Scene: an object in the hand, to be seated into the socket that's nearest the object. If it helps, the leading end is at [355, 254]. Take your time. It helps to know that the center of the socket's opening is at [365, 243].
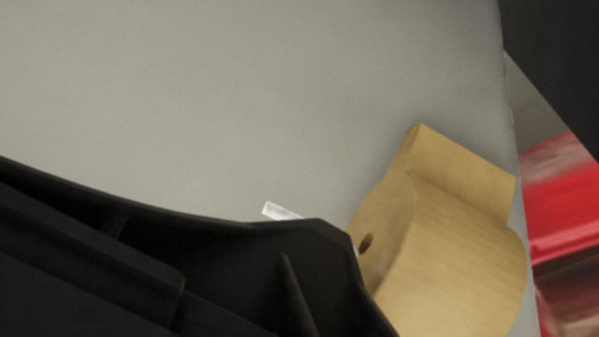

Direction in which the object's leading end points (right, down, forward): [0.85, 0.47, 0.23]
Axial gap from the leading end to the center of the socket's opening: 5 mm

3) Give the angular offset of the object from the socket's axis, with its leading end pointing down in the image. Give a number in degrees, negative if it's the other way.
+1

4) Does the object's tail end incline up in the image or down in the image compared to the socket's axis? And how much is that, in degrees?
Up, 1°
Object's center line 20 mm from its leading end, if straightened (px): [298, 225]
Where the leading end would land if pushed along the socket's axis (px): [369, 261]

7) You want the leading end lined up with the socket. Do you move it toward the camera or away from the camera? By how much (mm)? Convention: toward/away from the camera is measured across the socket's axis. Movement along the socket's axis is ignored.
Away, 10 mm

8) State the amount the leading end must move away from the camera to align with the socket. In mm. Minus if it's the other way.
+10

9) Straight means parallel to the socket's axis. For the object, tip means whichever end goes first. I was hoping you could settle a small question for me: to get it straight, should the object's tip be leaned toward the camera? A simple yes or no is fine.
Yes
